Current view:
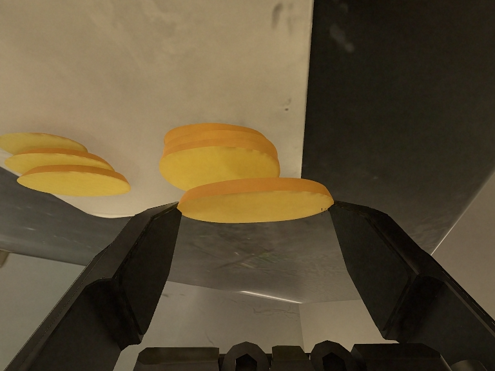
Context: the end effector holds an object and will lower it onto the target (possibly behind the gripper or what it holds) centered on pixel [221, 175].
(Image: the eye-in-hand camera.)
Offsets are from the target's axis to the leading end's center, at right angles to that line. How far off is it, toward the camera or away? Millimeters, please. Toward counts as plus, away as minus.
+18 mm
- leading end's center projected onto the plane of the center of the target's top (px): (252, 157)
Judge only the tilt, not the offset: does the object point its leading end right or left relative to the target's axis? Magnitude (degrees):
1.2° left
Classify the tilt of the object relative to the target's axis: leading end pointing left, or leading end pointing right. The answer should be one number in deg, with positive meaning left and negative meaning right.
1.2
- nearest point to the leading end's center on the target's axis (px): (220, 215)
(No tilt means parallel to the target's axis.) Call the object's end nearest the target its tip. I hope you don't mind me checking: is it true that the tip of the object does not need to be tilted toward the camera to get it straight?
Yes
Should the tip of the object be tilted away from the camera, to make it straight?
Yes
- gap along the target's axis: 26 mm
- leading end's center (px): (254, 198)
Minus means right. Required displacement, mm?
18 mm
